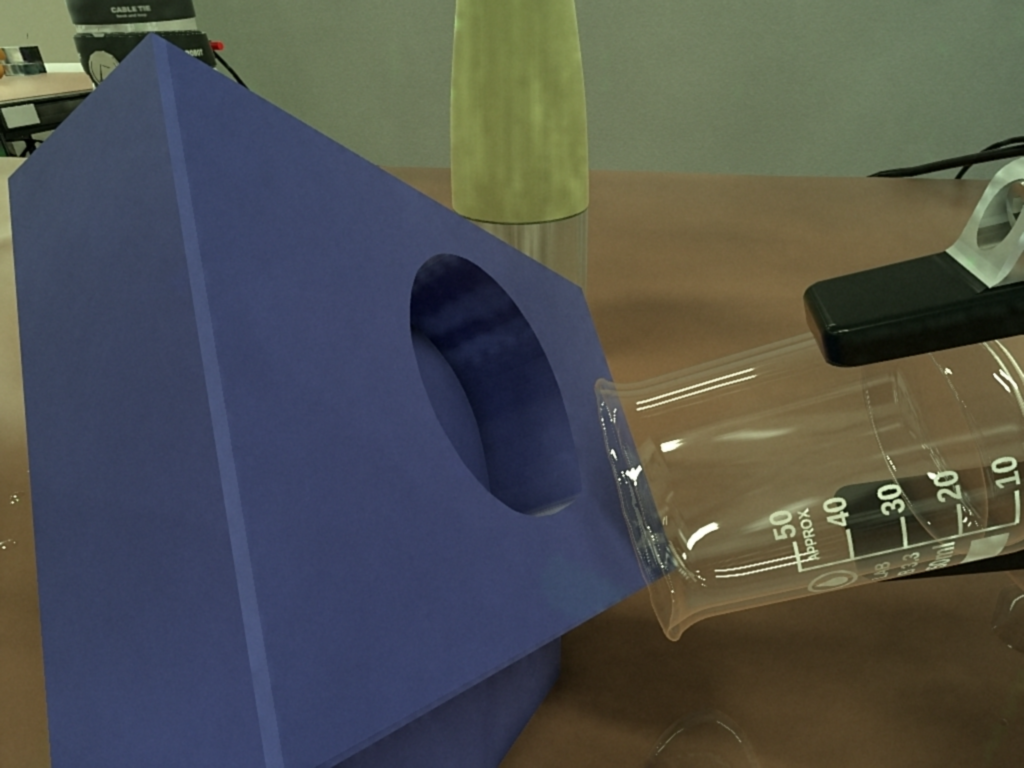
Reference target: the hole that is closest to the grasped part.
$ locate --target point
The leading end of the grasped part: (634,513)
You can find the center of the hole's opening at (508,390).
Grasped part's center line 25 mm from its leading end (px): (769,479)
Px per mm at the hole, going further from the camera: 2.5
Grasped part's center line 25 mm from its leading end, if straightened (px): (767,473)
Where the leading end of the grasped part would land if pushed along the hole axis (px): (593,526)
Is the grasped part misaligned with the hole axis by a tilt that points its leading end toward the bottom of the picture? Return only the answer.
No
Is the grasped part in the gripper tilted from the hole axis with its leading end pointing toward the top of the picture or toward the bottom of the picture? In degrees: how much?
5 degrees up
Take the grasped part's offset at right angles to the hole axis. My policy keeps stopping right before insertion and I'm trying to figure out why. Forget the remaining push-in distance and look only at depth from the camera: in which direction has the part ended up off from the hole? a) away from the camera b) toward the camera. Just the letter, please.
a
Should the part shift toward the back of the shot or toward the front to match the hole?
Toward the front
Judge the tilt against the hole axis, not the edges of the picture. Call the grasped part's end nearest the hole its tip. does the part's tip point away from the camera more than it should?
no
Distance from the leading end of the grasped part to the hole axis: 3.3 cm
